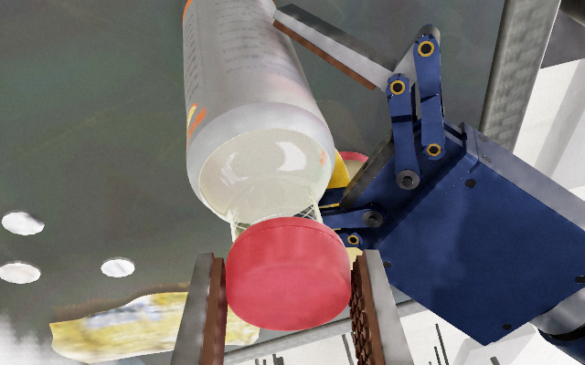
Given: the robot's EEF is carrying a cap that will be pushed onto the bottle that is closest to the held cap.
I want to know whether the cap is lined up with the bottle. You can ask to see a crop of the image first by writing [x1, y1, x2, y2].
[190, 180, 360, 350]
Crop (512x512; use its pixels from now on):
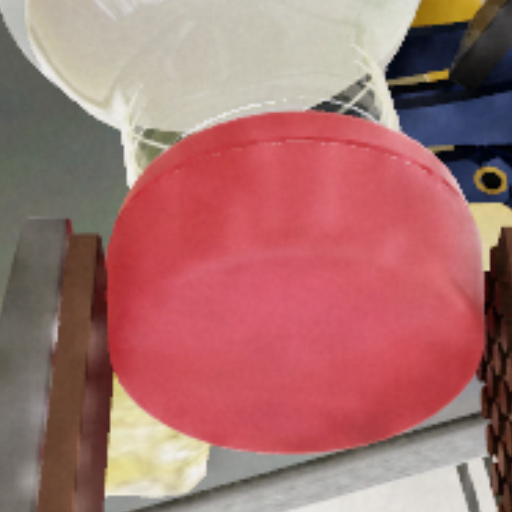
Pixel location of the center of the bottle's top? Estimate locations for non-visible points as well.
(271, 183)
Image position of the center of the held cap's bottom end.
(293, 221)
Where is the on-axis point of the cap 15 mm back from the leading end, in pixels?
(297, 340)
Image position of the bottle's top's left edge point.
(140, 214)
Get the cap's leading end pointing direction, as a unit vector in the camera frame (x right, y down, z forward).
[-0.04, -0.66, 0.75]
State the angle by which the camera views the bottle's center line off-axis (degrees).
55 degrees
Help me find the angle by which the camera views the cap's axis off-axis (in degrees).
51 degrees
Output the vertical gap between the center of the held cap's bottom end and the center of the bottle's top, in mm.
6 mm
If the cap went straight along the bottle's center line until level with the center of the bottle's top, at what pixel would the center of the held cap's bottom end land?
(283, 180)
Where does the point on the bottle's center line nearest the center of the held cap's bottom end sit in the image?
(280, 224)
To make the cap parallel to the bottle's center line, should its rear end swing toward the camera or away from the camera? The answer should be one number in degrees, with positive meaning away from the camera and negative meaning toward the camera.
6
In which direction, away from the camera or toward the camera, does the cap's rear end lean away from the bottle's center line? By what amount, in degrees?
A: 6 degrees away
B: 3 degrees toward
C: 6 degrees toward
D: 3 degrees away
C
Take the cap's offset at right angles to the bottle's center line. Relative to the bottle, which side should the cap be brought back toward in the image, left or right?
Left
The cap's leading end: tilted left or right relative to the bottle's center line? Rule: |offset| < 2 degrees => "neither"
right
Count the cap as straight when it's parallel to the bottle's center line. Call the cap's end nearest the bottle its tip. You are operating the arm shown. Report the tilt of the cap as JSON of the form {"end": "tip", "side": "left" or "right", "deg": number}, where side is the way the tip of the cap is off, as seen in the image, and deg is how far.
{"end": "tip", "side": "right", "deg": 9}
